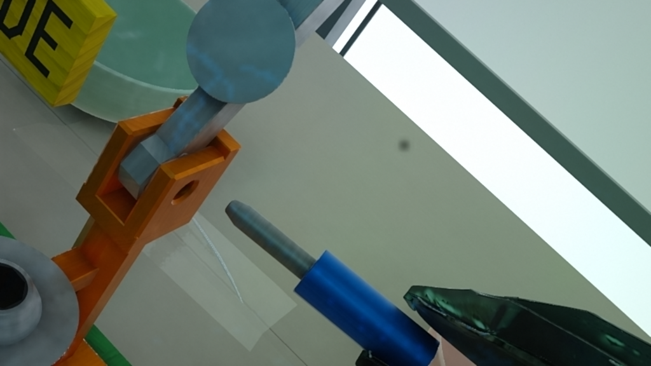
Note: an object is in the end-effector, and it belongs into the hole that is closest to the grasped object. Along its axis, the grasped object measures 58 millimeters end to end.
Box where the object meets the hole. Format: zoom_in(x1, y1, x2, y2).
zoom_in(170, 110, 390, 330)
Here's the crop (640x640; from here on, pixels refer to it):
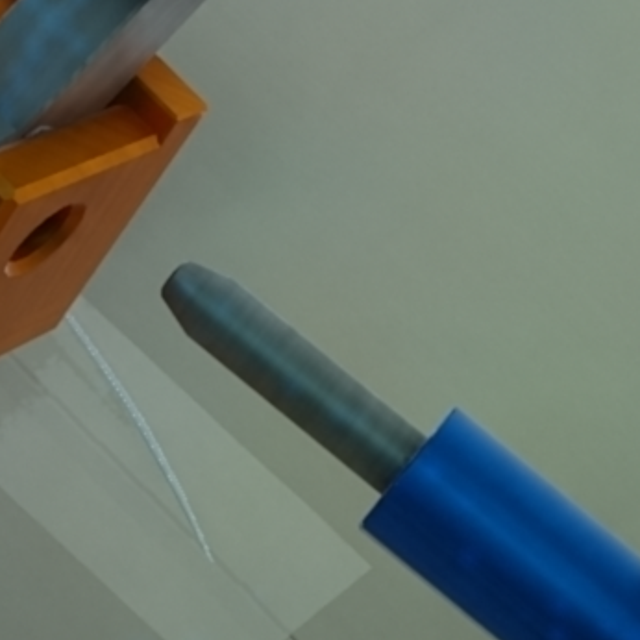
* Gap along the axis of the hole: 7.7 mm
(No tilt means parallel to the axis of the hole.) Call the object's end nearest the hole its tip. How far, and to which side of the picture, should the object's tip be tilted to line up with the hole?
7° to the right
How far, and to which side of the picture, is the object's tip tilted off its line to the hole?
7° to the left
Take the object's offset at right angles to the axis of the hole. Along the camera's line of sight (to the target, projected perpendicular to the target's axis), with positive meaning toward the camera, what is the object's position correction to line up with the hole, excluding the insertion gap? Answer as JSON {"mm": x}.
{"mm": 6.5}
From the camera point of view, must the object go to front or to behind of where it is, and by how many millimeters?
To front, 6.5 mm
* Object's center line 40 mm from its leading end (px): [556, 590]
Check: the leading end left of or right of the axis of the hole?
Right
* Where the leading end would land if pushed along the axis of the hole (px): [108, 209]
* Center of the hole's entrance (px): [45, 238]
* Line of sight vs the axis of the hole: 74°
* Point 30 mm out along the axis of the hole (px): [310, 515]
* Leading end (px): [172, 276]
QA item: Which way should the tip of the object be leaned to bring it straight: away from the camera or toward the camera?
The tip should be leaned 4° away from the camera.
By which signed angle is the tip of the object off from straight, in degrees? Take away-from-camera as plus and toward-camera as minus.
-4°
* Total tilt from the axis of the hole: 8°
